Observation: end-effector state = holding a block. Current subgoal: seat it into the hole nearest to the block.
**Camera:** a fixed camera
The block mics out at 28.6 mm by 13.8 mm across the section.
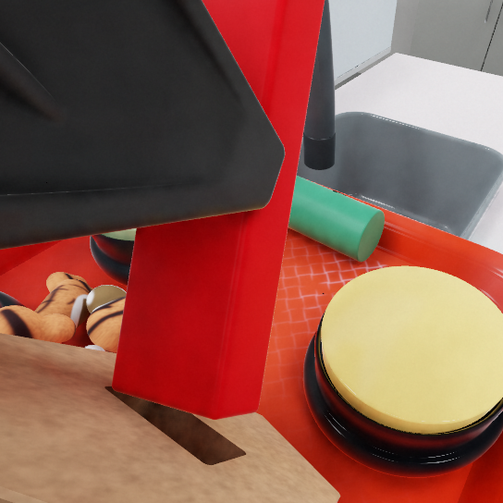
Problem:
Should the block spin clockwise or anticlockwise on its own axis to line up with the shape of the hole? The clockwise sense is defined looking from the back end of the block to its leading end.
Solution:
Anticlockwise
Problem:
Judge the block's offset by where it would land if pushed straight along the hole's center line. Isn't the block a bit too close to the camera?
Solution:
Yes
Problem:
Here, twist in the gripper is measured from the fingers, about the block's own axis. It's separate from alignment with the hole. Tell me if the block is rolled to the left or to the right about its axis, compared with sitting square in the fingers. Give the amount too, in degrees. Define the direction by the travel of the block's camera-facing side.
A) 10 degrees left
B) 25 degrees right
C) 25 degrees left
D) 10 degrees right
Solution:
D
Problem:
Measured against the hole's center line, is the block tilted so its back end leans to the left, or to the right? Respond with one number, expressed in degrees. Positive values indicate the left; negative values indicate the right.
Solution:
+19
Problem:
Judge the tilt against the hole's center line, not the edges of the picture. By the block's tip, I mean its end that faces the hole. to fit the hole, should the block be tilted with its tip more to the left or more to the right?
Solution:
left
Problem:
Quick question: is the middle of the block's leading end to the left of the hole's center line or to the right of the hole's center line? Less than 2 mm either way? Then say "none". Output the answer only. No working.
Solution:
none
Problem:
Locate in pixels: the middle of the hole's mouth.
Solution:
(178, 421)
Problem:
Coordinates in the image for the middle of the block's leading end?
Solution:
(185, 402)
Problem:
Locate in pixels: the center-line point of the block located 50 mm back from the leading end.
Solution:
(222, 166)
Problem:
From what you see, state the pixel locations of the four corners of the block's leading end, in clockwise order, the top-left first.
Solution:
(107, 390), (164, 388), (260, 413), (214, 422)
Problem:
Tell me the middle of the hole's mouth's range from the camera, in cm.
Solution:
8.0 cm
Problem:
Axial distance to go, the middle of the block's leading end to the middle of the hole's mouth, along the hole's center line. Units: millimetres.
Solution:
5.5 mm
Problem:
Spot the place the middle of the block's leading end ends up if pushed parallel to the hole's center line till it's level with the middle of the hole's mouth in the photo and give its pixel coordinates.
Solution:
(172, 425)
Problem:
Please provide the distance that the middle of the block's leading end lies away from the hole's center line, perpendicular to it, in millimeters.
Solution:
3.4 mm
